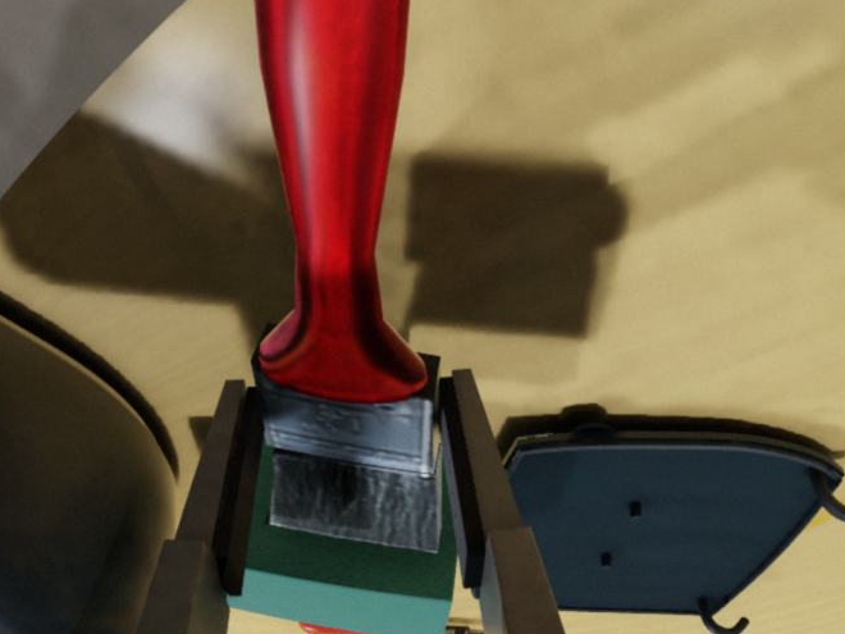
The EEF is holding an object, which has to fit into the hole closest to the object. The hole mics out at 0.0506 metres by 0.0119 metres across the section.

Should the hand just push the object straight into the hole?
No. Shift the object 2.5 mm to the left and 11.5 mm away from the viewer. Then push it straight in.

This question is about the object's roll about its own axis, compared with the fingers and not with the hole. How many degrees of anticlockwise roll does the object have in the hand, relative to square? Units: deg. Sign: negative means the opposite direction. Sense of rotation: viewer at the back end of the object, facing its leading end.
-13

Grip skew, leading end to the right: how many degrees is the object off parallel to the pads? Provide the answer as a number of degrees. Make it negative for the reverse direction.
-1
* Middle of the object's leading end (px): (355, 526)
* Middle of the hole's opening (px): (345, 521)
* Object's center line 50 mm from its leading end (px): (346, 425)
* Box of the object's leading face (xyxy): [269, 498, 441, 553]
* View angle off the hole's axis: 28°
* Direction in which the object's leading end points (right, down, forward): [0.02, 0.76, 0.65]
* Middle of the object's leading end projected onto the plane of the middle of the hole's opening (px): (357, 552)
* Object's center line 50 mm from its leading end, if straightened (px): (346, 424)
